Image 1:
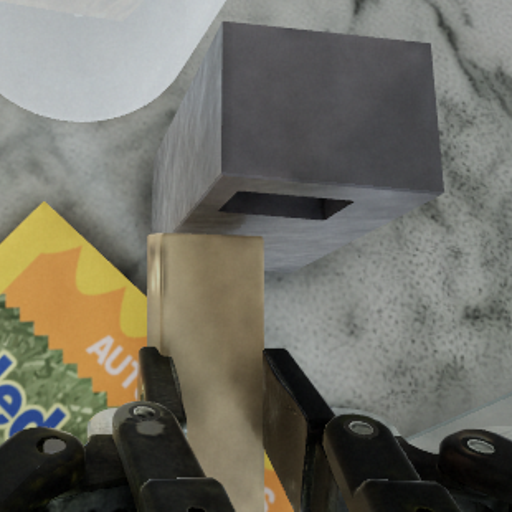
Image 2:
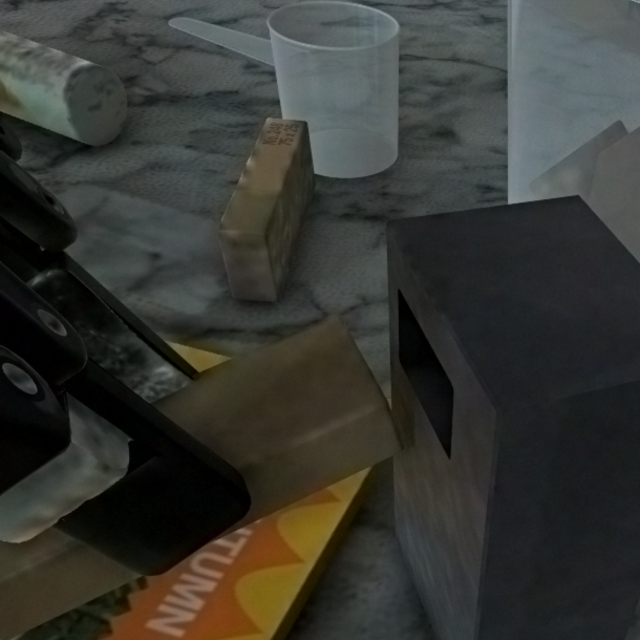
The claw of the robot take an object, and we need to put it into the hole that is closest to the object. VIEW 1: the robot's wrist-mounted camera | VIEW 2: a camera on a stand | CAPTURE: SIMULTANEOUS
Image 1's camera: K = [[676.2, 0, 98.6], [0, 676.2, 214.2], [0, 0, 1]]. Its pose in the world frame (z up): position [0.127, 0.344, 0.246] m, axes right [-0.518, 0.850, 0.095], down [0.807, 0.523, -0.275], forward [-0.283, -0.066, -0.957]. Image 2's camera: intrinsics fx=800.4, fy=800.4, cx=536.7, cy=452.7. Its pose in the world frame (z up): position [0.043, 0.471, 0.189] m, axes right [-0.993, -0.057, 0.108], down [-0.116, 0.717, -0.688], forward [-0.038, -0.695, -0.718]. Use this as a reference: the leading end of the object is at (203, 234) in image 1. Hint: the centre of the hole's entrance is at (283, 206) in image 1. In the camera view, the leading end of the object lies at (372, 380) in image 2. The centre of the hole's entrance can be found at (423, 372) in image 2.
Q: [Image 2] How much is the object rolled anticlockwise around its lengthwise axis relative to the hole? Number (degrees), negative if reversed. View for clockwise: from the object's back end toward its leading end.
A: -3.6
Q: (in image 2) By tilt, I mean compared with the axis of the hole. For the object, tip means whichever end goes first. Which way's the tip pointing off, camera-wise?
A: Toward the camera.
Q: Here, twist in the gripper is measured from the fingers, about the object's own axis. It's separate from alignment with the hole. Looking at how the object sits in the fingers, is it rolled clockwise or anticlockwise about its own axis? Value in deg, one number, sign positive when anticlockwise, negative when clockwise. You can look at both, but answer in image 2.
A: -7.8
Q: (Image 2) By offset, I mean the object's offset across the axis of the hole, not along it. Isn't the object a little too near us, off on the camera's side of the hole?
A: No
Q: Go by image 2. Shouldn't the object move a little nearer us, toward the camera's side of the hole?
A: Yes
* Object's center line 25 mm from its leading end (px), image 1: (202, 336)
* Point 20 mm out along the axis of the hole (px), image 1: (285, 291)
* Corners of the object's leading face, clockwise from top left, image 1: (146, 234), (161, 232), (264, 235), (241, 236)
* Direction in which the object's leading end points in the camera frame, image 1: [0.02, -1.00, 0.05]
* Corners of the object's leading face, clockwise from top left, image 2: (338, 310), (388, 400), (406, 452), (358, 364)
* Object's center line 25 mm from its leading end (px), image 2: (244, 436)
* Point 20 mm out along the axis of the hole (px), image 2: (302, 398)
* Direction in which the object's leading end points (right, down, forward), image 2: [0.88, -0.42, 0.22]
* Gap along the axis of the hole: 4.7 mm
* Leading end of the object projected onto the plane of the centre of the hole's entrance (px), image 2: (396, 375)
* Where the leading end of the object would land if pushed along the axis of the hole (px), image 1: (203, 216)
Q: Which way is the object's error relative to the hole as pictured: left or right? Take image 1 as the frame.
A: Left
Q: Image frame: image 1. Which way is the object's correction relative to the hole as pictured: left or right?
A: Right
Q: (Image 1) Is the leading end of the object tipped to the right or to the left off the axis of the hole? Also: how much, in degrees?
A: Right, 0.8°
